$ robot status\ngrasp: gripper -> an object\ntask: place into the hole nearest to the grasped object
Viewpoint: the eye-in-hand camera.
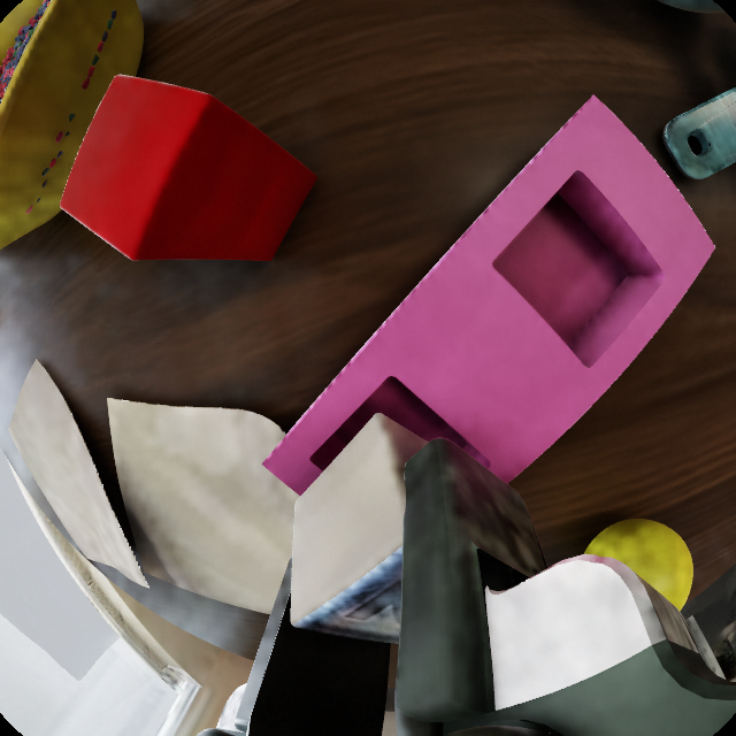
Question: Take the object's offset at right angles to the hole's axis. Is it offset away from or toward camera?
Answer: Away
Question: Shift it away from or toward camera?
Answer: Toward
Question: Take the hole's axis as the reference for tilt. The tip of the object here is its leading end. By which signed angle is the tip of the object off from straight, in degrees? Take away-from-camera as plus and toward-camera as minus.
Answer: -6°
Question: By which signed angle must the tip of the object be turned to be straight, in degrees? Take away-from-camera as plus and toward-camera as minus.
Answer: +6°
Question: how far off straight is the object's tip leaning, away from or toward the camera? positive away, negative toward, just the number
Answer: -6°
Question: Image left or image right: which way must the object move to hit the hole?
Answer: Image right
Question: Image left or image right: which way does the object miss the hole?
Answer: Image left
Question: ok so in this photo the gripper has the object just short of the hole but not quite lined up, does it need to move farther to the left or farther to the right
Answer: farther to the right
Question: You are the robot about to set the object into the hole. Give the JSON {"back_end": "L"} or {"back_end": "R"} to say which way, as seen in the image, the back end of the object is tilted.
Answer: {"back_end": "R"}
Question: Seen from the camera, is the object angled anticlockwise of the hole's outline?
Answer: Yes
